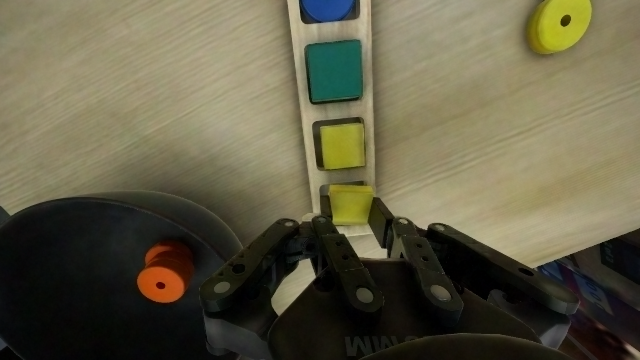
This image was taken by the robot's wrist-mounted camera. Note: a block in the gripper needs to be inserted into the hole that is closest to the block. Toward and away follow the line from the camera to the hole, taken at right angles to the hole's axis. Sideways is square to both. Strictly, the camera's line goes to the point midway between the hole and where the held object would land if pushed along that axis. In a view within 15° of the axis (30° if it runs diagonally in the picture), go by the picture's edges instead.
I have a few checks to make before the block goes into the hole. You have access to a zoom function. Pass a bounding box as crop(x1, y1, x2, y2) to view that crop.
crop(280, 160, 380, 260)
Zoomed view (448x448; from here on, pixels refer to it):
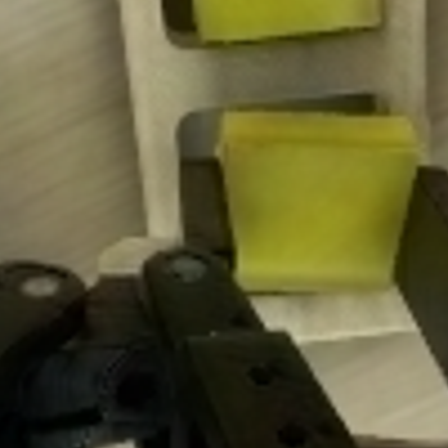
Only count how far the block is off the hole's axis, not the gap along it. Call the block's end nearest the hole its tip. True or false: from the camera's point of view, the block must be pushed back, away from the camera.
True
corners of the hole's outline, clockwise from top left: (172, 112), (388, 89), (396, 281), (193, 303)
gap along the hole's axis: 7 mm
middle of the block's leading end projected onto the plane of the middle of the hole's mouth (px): (297, 170)
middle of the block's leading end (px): (303, 185)
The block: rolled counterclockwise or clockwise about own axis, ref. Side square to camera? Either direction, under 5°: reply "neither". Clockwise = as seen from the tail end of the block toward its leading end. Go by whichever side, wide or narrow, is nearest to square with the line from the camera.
clockwise
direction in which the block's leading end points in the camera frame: [-0.02, -0.53, 0.85]
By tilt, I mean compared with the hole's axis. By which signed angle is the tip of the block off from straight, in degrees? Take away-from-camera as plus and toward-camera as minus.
-13.4°
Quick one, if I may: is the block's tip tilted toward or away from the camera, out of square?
Toward
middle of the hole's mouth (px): (287, 200)
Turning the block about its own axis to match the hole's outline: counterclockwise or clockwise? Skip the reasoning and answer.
counterclockwise
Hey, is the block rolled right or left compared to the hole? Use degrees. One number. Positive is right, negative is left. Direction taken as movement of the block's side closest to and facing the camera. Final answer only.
+8.9
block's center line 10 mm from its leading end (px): (310, 220)
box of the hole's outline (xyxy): [172, 89, 396, 303]
